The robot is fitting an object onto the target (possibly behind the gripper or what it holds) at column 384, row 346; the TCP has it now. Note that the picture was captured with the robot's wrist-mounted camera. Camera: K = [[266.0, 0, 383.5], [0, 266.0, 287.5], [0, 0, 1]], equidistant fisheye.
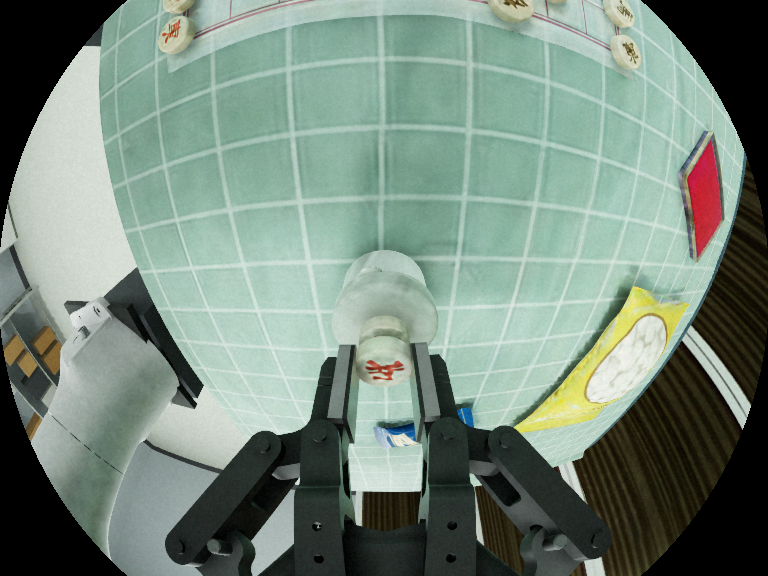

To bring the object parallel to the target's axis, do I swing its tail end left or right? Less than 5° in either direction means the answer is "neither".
neither

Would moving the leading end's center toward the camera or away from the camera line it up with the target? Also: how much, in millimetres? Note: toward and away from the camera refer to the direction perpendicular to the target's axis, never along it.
4.5 mm away

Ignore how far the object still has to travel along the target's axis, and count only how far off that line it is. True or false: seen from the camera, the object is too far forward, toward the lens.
True

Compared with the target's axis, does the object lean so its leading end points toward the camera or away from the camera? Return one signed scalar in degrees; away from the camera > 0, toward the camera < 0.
-1

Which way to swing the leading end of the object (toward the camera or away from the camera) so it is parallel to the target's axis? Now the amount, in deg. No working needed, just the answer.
1° away
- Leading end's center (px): (383, 354)
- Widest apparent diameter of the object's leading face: 56 px
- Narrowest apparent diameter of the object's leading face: 37 px
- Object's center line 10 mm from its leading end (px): (383, 371)
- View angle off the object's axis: 48°

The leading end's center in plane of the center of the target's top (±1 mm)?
No
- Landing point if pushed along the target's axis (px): (383, 340)
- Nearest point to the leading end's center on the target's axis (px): (384, 360)
